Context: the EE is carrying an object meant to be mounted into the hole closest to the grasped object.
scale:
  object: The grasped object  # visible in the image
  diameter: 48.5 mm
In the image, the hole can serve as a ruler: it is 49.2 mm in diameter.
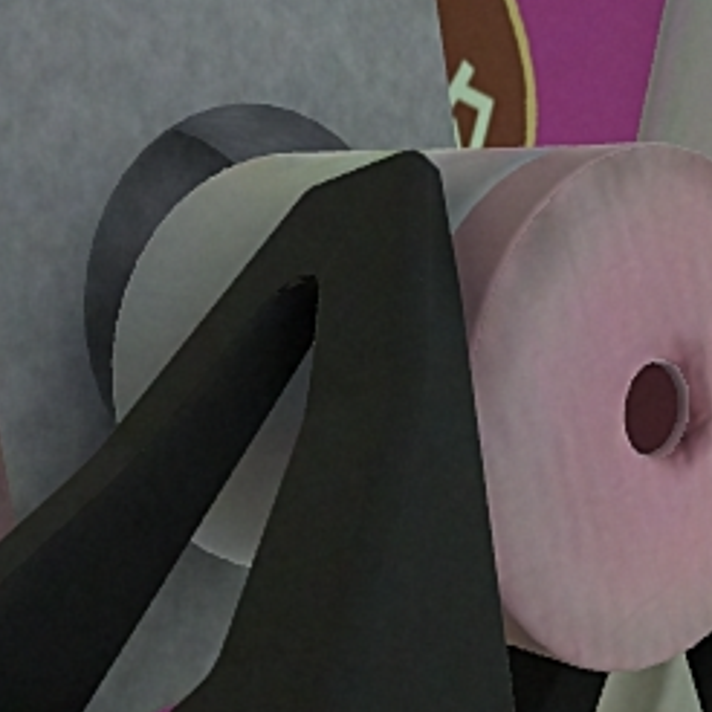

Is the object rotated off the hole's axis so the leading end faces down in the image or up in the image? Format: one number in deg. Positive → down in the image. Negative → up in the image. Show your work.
Leading end at (286, 360)
50 mm back along its center line: (611, 403)
If it were straight, that would be at (620, 377)
The difference has a component of 26.3 px down in the image
At about 10.95 px/mm, that's 26.3 / 10.95 = 2.4 mm
Its tail end leans asin(2.4 / 50) = 3° that way, so its leading end points up in the image
So: -3
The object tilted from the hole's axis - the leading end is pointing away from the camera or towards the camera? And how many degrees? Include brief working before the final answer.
If it were straight, the object would be seen about 38° from end-on
It's seen about 37° from end-on
Its tail end leans 38 - 37 = 1° towards the camera, so its leading end points away from the camera
So: 1° away
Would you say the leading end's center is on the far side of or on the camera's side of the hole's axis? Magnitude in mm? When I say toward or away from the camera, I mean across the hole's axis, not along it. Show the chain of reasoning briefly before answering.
Leading end at (286, 360), hole at (262, 307)
Gap along the axis ≈ 5.4 mm
Pushed straight in, it lands at (259, 359)
Its miss has a component of 2.0 px towards the camera
Scale that way ≈ 6.61 px/mm
Offset = 2.0 / 6.61 = 0.3 mm
So: 0.3 mm to the camera's side
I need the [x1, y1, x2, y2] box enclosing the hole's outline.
[84, 103, 411, 508]
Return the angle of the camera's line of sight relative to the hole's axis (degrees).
37
